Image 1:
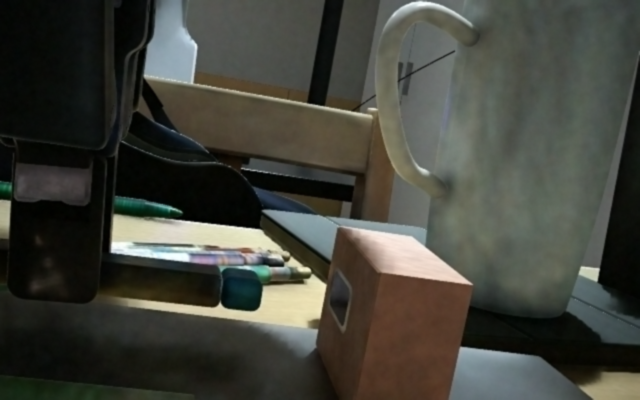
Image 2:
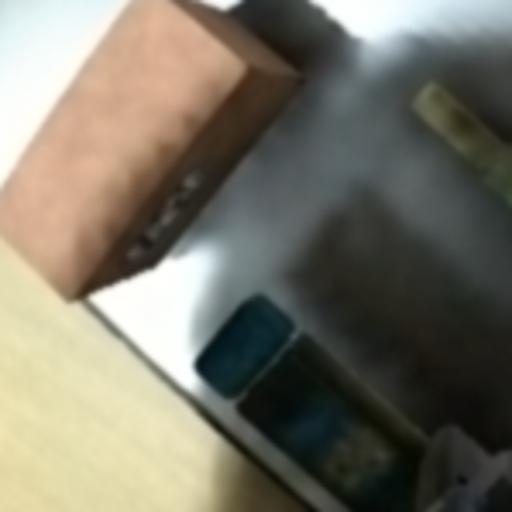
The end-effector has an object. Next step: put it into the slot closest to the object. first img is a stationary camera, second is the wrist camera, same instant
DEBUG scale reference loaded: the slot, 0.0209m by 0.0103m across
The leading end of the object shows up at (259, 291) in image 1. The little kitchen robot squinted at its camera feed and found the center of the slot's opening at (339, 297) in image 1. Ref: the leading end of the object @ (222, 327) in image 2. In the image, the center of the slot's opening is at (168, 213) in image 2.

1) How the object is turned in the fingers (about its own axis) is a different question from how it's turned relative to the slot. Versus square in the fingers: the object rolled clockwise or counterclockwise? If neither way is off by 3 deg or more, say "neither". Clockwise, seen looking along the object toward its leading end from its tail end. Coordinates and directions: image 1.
counterclockwise
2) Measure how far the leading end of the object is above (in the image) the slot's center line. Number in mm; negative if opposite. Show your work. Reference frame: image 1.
Leading end at (259, 291), slot at (339, 297)
Gap along the axis ≈ 20.4 mm
Pushed straight in, it lands at (329, 299)
Its miss has a component of 3.7 px down in the image
Scale that way ≈ 3.61 px/mm
Offset = 3.7 / 3.61 = 1.0 mm
Final answer: -1.0
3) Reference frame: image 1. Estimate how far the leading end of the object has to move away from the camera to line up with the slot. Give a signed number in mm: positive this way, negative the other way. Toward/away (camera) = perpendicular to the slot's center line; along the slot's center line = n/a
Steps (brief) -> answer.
Image 1: leading end at (259, 291), slot at (339, 297)
Image 2: leading end at (222, 327), slot at (168, 213)
Let g be the gap along the axis, d the offset away from image 1's camera, and s the offset downward in image 1
s ≈ 1.0 mm
In image 1 it looks 22.6 mm out along the axis: 0.97 g + 0.23 d = 22.6
In image 2 it looks 9.1 mm across the axis (down is positive): 0.81 d - 0.59 s = 9.1
Solving: g = 20.5 mm, d = 12.0 mm
Final answer: -12.0
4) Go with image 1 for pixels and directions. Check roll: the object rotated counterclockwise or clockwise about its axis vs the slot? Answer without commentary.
counterclockwise
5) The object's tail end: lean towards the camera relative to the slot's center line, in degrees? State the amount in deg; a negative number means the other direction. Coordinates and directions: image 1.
-1
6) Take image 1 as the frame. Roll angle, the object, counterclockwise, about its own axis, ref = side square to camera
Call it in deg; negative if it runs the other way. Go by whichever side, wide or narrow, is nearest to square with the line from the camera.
-11
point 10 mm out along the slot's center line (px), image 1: (303, 292)
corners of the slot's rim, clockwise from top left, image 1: (335, 269), (350, 290), (343, 328), (329, 303)
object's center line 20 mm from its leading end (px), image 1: (188, 282)
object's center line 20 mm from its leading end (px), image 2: (302, 399)
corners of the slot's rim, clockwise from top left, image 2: (191, 170), (213, 167), (147, 251), (123, 260)
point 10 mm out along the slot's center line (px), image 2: (208, 249)
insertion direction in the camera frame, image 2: [-0.74, -0.67, -0.01]
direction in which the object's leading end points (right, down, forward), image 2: [-0.74, -0.67, -0.03]
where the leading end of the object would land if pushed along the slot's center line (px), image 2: (143, 255)
